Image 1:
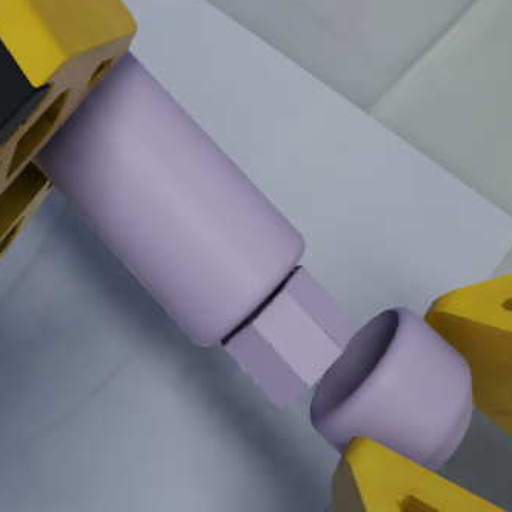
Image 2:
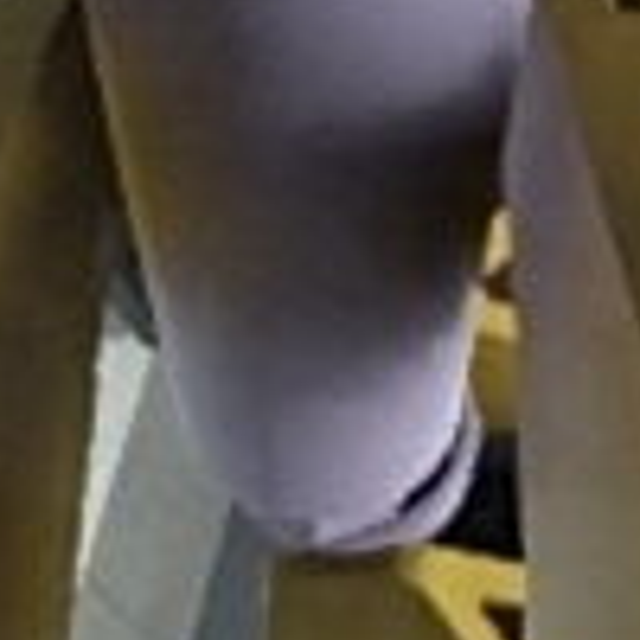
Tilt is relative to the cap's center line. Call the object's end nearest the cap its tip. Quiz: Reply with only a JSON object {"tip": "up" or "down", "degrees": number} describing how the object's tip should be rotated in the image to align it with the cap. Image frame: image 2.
{"tip": "up", "degrees": 5}
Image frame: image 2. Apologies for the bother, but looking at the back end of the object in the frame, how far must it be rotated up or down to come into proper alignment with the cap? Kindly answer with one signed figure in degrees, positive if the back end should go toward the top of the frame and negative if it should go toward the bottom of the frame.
-5°
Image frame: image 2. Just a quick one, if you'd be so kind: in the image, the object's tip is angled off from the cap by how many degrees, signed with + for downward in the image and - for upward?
+5°
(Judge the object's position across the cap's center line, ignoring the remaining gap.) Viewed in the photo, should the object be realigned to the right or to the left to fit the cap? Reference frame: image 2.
Right
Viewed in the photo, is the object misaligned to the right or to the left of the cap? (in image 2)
Left
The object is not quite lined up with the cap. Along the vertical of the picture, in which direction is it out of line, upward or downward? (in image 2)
Downward
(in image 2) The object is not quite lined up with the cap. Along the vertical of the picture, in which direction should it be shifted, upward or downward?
Upward
